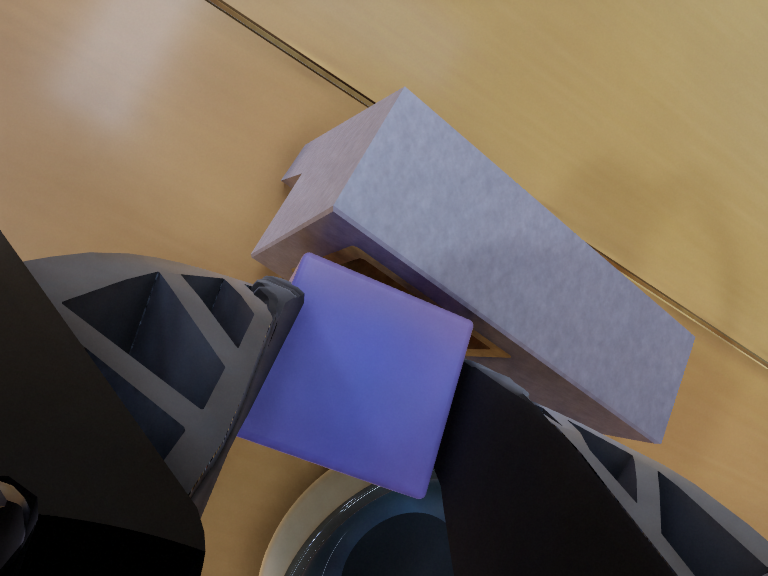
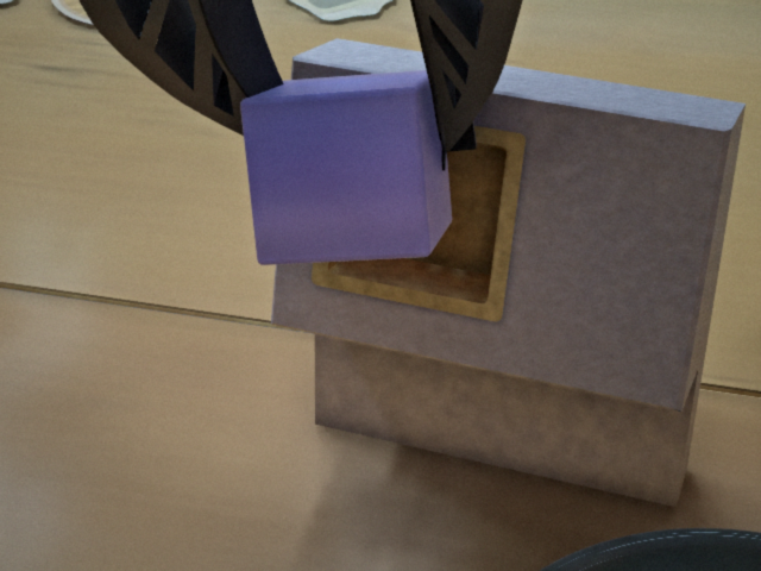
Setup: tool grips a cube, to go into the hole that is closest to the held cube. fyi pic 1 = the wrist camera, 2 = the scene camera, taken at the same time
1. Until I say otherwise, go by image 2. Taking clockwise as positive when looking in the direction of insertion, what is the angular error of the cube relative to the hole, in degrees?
-12°
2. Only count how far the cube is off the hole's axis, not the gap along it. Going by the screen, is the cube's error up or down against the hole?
The error is up on the screen.
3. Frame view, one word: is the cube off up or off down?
up
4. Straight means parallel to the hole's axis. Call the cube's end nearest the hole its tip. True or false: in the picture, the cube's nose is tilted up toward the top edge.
False
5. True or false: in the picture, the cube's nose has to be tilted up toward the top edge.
True
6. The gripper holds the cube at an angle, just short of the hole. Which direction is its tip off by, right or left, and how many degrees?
Left, 8 degrees
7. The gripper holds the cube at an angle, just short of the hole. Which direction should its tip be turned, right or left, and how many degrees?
Right, 8 degrees
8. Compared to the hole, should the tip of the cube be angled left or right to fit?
Right.
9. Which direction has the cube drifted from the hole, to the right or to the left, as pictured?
It has drifted to the left.
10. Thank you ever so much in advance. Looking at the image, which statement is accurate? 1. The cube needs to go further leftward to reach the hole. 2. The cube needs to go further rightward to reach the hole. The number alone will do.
2
